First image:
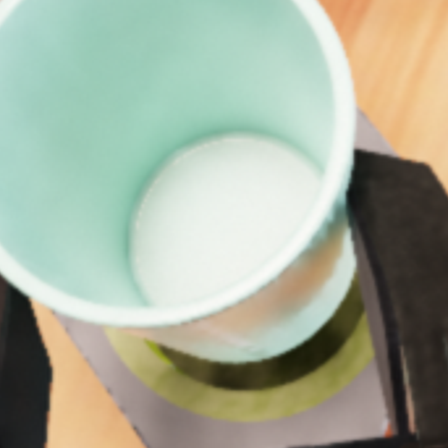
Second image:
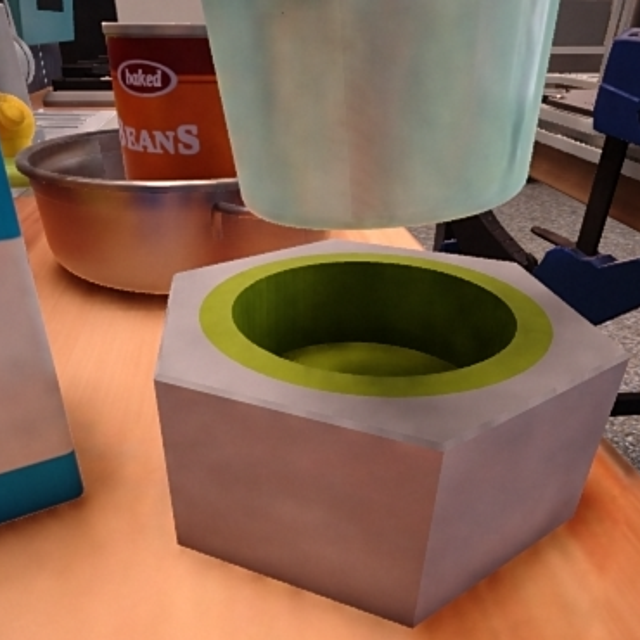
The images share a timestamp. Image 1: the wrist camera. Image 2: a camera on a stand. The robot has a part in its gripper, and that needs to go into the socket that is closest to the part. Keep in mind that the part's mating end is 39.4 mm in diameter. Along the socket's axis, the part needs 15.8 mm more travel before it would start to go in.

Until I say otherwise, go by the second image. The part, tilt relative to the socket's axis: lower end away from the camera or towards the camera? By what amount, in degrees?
Towards, 0.8°

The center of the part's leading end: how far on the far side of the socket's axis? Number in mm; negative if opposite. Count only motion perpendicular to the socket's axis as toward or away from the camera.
1

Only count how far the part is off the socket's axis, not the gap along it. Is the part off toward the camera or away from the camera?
away from the camera

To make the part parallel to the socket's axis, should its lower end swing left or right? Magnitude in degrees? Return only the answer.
Left, 5.7°

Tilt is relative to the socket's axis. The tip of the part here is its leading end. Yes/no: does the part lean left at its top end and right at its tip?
yes
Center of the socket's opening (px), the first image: (243, 259)
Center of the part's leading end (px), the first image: (237, 241)
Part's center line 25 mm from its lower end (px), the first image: (208, 202)
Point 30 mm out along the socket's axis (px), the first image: (225, 232)
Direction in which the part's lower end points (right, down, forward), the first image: [0.23, 0.34, 0.91]
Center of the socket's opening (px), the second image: (371, 307)
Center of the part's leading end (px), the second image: (379, 196)
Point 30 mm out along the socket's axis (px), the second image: (389, 78)
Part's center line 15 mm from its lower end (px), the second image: (377, 70)
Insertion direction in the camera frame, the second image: [0.00, 0.83, 0.55]
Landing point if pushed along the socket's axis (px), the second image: (370, 305)
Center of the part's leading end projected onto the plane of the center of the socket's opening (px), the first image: (246, 255)
